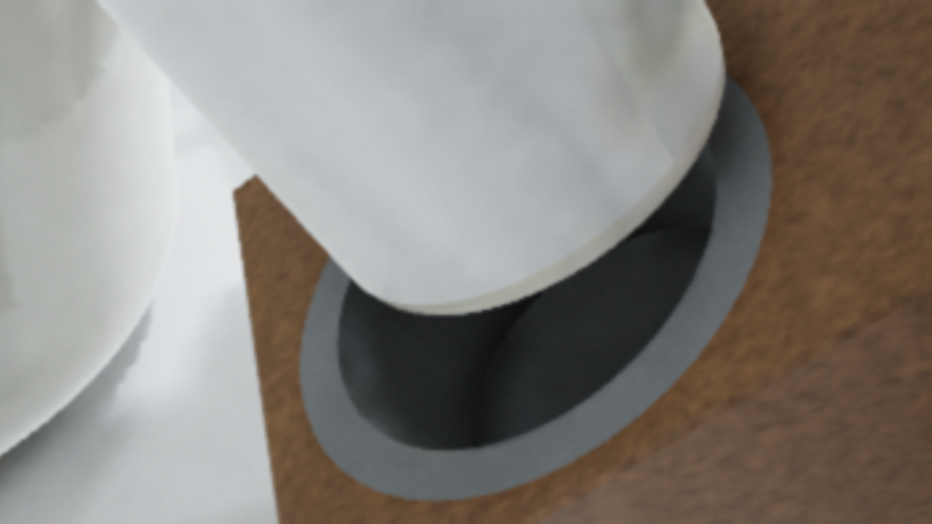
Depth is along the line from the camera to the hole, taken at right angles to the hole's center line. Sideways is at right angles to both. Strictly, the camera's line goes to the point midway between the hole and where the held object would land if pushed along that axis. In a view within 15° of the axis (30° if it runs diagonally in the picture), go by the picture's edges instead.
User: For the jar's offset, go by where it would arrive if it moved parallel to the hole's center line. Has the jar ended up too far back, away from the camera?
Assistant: Yes

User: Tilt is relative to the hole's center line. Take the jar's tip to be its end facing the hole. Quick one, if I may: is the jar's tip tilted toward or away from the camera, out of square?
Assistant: Toward

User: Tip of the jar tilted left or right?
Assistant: Left

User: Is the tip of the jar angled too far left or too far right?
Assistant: Too far left

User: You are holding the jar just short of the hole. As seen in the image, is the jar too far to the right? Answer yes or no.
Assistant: Yes

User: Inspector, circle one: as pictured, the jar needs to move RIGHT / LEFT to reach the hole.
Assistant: Left

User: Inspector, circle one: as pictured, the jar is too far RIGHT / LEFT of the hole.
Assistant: Right
